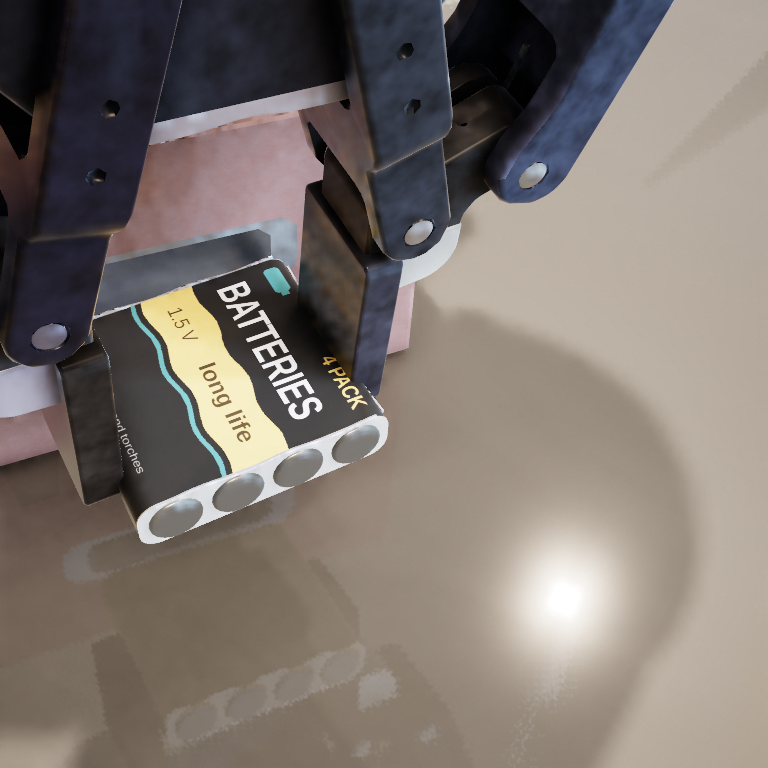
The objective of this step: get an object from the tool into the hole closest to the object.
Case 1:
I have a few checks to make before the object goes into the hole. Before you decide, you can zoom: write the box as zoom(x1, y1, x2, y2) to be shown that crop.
zoom(0, 190, 400, 590)
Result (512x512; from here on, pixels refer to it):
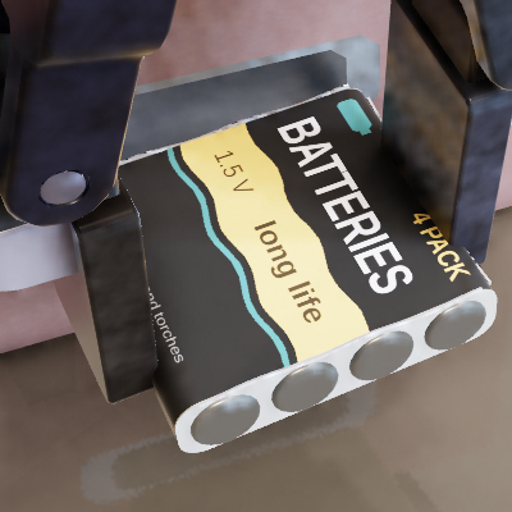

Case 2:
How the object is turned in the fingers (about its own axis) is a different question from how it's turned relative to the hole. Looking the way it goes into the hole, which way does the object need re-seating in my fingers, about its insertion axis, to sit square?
Clockwise

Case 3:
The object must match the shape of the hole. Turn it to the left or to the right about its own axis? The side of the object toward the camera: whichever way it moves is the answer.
Right

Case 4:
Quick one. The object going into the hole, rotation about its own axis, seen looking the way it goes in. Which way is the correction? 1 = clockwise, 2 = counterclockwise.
1

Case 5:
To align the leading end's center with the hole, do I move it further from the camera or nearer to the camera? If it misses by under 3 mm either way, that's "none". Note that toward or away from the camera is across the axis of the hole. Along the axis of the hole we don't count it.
none

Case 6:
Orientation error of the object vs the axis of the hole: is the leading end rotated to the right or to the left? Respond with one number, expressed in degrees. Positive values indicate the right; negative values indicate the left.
-0.7

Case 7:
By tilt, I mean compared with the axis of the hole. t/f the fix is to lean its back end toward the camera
true

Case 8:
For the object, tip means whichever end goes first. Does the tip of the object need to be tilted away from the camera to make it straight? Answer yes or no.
yes

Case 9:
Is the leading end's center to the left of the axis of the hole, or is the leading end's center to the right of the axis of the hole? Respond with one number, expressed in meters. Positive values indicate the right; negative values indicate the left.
-0.0005

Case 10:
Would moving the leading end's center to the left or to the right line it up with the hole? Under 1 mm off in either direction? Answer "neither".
neither

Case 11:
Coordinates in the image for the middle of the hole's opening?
(204, 112)

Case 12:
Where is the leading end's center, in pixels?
(221, 151)

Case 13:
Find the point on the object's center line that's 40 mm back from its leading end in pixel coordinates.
(336, 356)

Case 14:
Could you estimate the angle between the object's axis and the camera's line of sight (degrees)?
48.9°

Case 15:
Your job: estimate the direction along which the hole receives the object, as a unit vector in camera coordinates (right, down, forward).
[-0.44, -0.64, 0.63]

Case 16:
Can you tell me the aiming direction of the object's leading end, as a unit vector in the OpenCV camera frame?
[-0.48, -0.70, 0.53]

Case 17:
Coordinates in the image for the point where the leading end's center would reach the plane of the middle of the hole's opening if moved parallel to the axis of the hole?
(201, 113)
